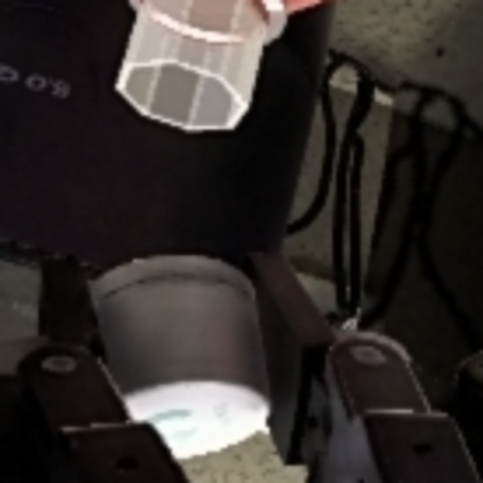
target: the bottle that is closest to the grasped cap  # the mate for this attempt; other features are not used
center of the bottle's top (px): (180, 96)
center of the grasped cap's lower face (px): (166, 304)
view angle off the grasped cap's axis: 58.5 degrees
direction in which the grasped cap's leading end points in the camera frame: [-0.04, -0.86, 0.51]
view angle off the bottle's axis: 61.1 degrees
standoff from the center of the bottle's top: 41.1 mm
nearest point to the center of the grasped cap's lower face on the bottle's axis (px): (128, 296)
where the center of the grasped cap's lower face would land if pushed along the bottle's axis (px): (216, 103)
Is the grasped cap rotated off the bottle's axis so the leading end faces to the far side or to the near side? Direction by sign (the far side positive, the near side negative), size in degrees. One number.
17.2
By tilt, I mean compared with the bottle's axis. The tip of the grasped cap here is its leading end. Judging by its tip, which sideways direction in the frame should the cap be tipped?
Right
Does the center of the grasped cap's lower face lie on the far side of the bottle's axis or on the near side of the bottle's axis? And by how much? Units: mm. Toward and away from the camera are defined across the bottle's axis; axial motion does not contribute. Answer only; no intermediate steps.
1.0 mm to the near side
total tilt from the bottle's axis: 25.4 degrees
